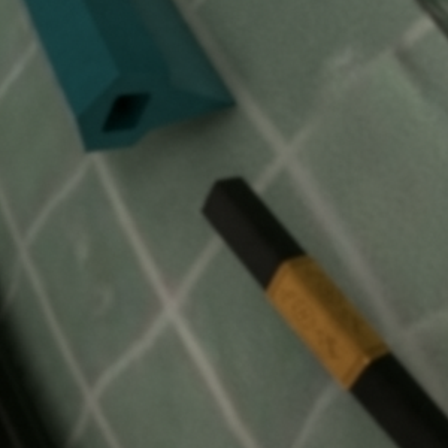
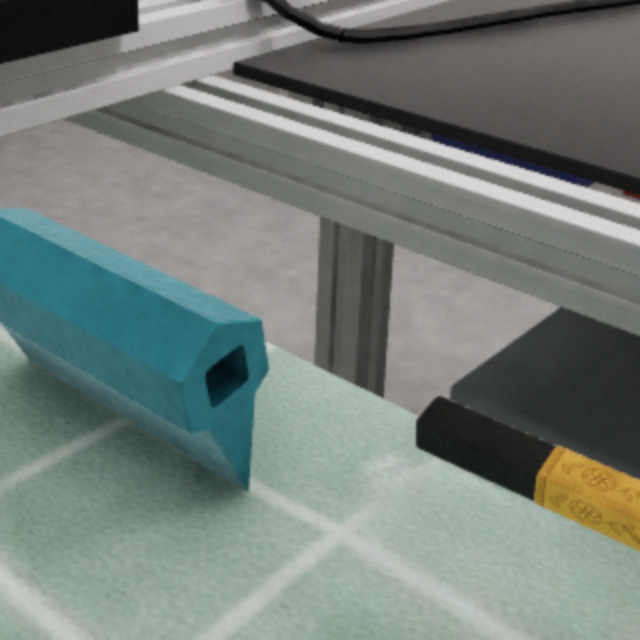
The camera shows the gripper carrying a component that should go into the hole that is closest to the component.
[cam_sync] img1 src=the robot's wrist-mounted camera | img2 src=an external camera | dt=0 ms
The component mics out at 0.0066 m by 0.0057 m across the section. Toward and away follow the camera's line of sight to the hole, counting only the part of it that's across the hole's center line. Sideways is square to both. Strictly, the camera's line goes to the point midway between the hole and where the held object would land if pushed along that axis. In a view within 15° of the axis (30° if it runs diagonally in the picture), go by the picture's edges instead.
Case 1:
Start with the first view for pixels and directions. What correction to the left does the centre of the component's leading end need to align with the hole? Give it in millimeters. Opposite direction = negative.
6.2
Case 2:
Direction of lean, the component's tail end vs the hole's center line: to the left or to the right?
right
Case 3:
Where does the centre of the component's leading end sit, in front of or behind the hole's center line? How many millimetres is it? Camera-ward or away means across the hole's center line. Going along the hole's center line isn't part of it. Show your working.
The first view: leading end at (219,191), hole at (126,112)
The second view: leading end at (424,420), hole at (227,376)
Let g be the gap along the axis, d the offset away from the first view's camera, and s the offset to the right in the first view
s ≈ 6.2 mm
In the first view it looks 17.6 mm out along the axis: 0.76 g + 0.65 d - 0.02 s = 17.6
In the second view it looks -7.2 mm across the axis (down is positive): 1.0 d - 0.1 s = -7.2
Solving: g = 28.9 mm, d = -6.6 mm
Final answer: in front, 6.6 mm
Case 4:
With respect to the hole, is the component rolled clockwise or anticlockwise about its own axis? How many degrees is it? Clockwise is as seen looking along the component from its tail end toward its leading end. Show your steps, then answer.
Across its leading end, its midline runs from (210,208) to (227,174)
Matched to the hole, that would run from (211,208) to (227,174)
So it's rolled about 1° clockwise
Final answer: clockwise, 1°
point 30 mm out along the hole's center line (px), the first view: (197,239)
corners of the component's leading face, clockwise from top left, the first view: (213,176), (242,172), (224,205), (196,212)
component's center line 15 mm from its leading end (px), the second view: (524,464)
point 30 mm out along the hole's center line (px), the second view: (390,461)
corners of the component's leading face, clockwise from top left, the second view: (436,391), (435,420), (412,448), (413,419)
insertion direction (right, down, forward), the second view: [-0.76, -0.29, 0.59]
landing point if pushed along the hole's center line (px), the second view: (268,343)
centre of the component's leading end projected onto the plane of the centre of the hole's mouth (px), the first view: (147,69)
